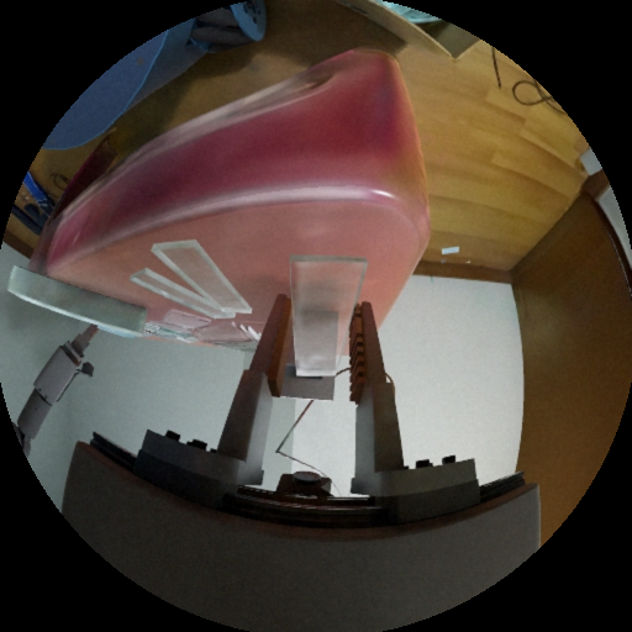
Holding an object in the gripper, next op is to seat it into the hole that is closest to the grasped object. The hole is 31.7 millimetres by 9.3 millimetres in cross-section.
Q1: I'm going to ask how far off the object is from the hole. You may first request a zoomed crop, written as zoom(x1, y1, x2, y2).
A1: zoom(190, 230, 440, 480)
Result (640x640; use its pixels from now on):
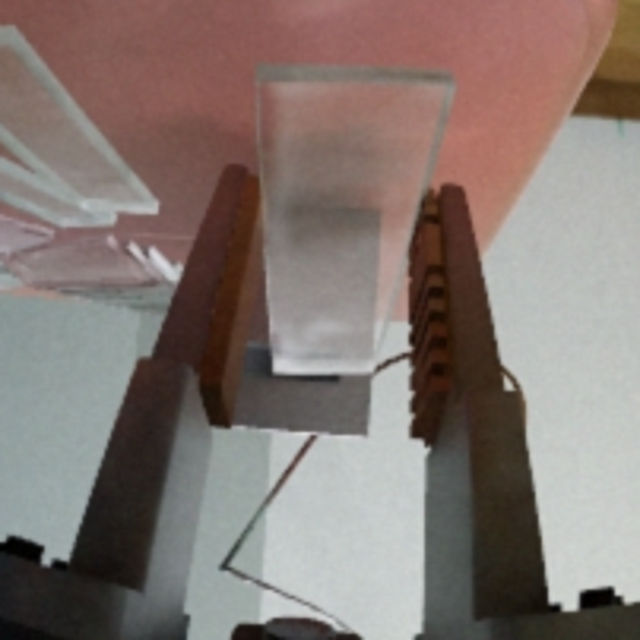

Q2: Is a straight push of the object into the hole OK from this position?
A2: Not yet. Swing the object's back end 3.2° left and 21.6° down in the image, pivoting on its leading end. Turn it 5.3° clockwise, as seen from its back end. Move the object 11.2 mm left. Then guide it straight in.

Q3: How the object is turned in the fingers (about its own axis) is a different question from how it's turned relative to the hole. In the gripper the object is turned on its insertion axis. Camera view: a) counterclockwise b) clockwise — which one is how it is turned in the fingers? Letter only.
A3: a
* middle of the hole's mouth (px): [281, 361]
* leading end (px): [323, 367]
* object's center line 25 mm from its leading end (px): [328, 322]
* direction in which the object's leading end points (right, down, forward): [-0.04, 0.62, 0.78]

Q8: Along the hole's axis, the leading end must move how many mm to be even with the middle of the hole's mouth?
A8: Unclear when looking along the axis: probably 1 to 17 mm. A side view would help.
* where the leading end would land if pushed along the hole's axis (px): [323, 367]
